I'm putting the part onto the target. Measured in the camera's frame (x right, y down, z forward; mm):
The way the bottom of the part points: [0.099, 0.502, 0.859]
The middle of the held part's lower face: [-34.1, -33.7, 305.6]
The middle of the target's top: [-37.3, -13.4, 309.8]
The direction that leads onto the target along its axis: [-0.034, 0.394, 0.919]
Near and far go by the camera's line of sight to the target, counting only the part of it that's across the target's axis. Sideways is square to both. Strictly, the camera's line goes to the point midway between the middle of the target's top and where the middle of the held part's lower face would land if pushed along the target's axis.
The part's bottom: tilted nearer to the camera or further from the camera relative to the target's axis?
nearer

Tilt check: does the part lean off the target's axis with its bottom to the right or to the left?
right

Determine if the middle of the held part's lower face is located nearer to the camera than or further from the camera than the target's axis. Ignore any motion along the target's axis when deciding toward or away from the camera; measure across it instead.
further

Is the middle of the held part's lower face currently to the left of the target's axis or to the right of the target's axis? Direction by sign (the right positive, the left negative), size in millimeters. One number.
+6
